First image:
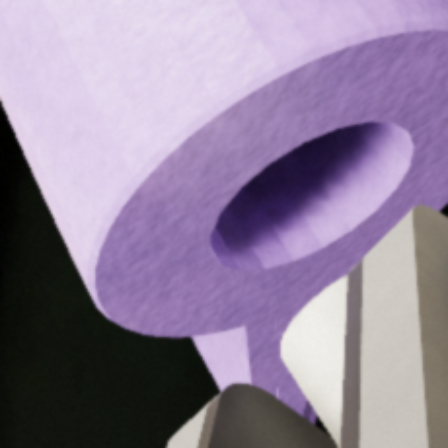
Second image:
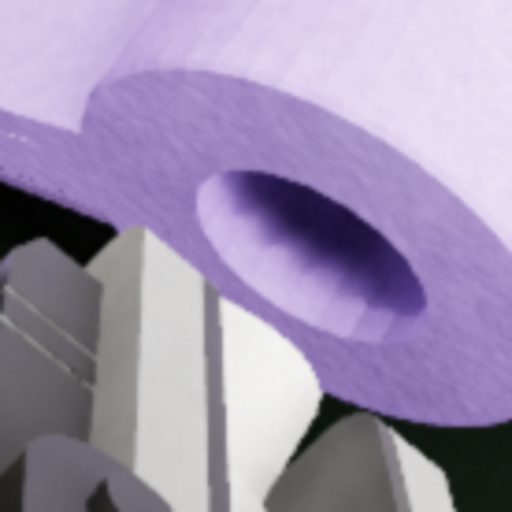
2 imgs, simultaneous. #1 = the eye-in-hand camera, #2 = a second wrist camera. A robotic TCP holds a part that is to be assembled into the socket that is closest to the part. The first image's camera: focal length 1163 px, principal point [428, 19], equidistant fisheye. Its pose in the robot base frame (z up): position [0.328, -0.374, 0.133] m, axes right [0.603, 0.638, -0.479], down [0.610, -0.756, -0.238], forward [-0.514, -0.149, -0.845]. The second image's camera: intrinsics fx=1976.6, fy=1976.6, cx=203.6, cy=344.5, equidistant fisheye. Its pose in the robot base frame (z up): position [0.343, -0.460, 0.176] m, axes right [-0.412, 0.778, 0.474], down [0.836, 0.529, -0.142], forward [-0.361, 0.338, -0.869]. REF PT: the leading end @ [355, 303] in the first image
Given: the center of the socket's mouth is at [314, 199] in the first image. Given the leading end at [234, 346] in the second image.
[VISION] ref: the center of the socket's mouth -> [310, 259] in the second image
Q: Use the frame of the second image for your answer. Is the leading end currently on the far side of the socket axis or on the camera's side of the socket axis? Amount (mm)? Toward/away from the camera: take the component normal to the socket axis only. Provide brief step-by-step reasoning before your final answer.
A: The second image: leading end at [234, 346], socket at [310, 259]
The first image: leading end at [355, 303], socket at [314, 199]
Let g be the gap along the axis, d the offset away from the second image's camera, and s the offset to the right in the second image
s ≈ -1.3 mm
In the second image it looks 8.3 mm out along the axis: 0.89 g + 0.46 d = 8.3
In the first image it looks -1.7 mm across the axis (right is positive): 0.7 d + 0.71 s = -1.7
Solving: g = 9.9 mm, d = -1.1 mm
Answer: camera's side, 1.1 mm
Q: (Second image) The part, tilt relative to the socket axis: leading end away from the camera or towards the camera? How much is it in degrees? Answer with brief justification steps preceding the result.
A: If it were straight, the part would be seen about 66° from end-on
It's seen about 68° from end-on
Its tail end leans 68 - 66 = 2° away from the camera, so its leading end points towards the camera
Answer: towards, 2 degrees
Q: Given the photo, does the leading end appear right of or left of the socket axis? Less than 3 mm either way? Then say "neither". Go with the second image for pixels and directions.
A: neither
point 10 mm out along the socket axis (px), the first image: [373, 292]
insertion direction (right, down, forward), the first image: [-0.53, -0.69, 0.49]
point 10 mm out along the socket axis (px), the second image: [245, 362]
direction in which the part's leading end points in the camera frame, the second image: [0.50, -0.78, 0.37]
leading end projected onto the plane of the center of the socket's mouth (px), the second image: [299, 244]
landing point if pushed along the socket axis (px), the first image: [297, 211]
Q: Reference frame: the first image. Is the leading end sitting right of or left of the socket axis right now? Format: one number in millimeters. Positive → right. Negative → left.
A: -1.7
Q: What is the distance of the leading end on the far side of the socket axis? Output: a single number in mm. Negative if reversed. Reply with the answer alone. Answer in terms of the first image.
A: 0.1
